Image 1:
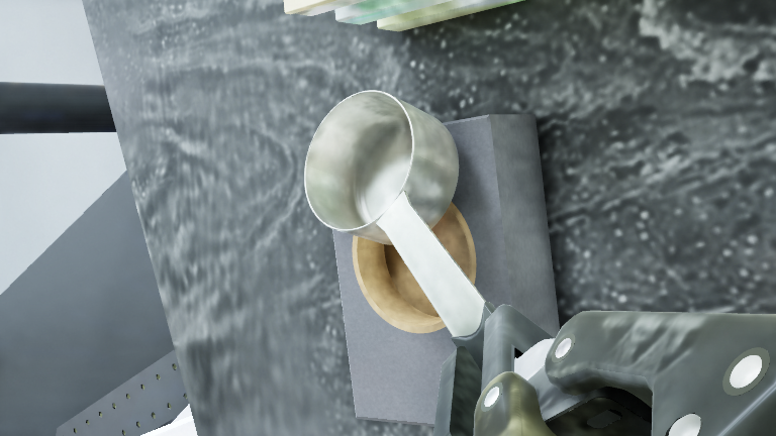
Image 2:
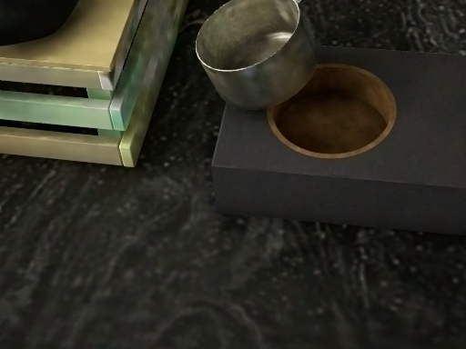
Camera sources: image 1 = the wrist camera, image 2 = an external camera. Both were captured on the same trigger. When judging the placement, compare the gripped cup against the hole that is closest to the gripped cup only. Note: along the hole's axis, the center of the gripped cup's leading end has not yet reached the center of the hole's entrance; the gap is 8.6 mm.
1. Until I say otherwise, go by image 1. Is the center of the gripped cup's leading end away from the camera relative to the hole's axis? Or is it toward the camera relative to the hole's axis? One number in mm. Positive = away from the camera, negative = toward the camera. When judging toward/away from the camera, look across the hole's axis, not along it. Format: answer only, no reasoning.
-10.3
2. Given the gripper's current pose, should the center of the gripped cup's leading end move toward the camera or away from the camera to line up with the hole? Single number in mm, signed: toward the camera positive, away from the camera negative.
-10.3
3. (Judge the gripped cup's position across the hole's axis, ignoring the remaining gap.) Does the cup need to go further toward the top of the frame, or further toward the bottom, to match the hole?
Further toward the bottom
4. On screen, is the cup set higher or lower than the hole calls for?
higher
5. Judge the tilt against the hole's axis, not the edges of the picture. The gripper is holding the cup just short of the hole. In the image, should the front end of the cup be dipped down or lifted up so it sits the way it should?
up
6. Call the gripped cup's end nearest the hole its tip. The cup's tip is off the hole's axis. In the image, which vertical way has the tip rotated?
Down
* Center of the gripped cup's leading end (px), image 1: (407, 180)
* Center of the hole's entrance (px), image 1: (410, 257)
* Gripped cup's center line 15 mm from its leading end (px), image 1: (375, 167)
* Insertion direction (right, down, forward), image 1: [0.61, -0.10, 0.78]
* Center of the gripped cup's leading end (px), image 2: (269, 72)
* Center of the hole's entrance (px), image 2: (331, 109)
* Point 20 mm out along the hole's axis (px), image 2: (331, 72)
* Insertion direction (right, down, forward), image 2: [0.07, 0.63, 0.77]
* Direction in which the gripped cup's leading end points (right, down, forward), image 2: [0.38, 0.61, 0.69]
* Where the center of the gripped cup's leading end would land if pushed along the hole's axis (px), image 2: (270, 88)
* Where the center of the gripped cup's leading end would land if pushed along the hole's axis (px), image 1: (423, 178)
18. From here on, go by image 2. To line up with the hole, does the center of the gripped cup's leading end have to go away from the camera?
No
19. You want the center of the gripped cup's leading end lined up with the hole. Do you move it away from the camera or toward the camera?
Toward
